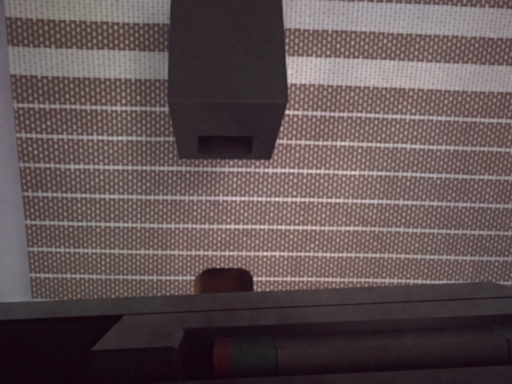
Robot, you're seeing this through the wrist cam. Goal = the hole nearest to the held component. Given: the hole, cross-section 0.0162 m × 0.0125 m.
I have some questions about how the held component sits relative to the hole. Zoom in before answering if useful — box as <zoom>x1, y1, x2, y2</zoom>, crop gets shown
<zoom>70, 60, 320, 310</zoom>
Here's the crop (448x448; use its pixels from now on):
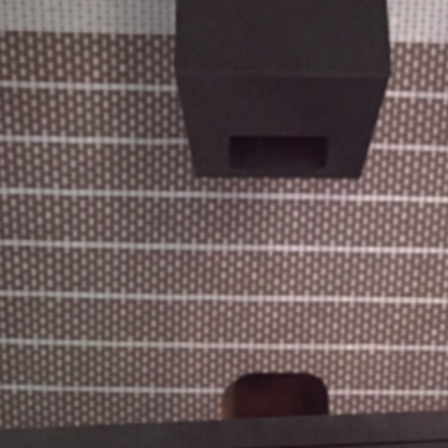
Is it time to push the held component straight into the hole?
No. Roll the held component 16 degrees counterclockwise, as seen from its rear end. Shift the held component 1 mm right and 8 mm to the near side. Then push it straight in.
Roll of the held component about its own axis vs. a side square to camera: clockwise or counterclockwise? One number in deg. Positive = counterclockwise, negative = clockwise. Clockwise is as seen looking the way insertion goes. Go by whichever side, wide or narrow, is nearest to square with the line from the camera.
-17
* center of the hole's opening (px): (277, 153)
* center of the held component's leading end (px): (273, 376)
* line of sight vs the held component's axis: 80 degrees
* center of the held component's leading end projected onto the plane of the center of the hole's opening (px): (271, 174)
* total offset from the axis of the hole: 8 mm
